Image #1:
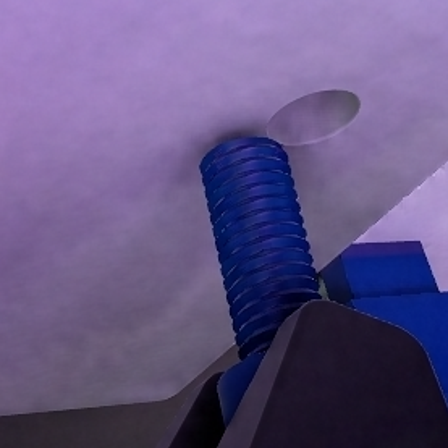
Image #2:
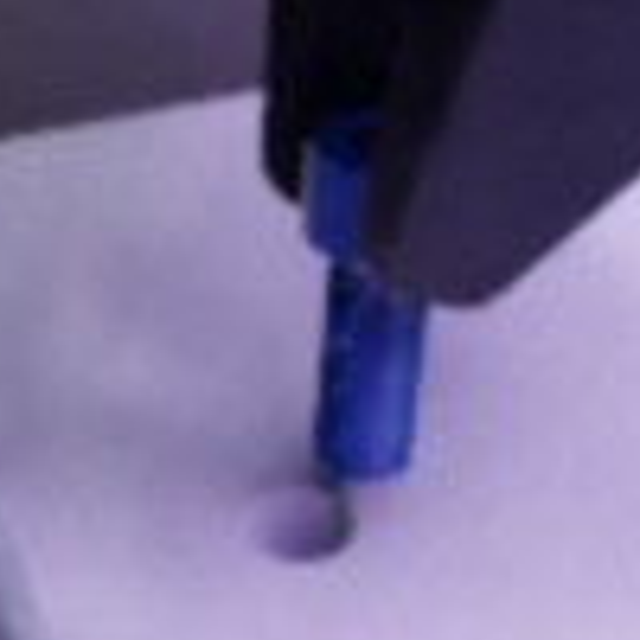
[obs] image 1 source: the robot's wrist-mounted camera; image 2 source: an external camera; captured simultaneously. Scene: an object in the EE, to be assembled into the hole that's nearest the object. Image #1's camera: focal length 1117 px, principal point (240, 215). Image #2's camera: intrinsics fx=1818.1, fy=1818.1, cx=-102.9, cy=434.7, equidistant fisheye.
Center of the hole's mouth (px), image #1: (313, 119)
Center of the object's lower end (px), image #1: (242, 159)
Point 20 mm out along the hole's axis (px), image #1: (382, 312)
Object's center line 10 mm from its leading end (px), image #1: (267, 256)
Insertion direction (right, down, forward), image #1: [-0.27, -0.87, 0.42]
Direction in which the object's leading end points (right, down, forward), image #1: [-0.21, -0.88, 0.43]
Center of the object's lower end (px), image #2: (362, 455)
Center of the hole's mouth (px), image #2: (299, 523)
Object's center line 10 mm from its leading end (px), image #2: (371, 351)
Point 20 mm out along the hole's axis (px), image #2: (303, 313)
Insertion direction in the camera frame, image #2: [0.12, 0.80, 0.59]
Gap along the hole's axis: 2.6 mm
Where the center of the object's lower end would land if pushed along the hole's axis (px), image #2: (360, 480)
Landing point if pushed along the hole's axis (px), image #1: (235, 135)
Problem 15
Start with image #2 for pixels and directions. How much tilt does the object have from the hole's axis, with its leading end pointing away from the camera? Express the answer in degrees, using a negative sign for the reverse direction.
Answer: -3
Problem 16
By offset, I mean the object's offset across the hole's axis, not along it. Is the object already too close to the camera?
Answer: No
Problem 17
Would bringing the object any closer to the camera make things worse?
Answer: No
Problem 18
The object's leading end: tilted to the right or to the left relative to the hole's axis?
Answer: Left
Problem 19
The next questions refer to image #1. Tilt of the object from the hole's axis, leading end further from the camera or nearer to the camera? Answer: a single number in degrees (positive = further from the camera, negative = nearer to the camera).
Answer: +1
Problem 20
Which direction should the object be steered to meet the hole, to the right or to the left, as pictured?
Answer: It should be steered to the right.
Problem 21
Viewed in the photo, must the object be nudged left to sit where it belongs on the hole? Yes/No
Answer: No
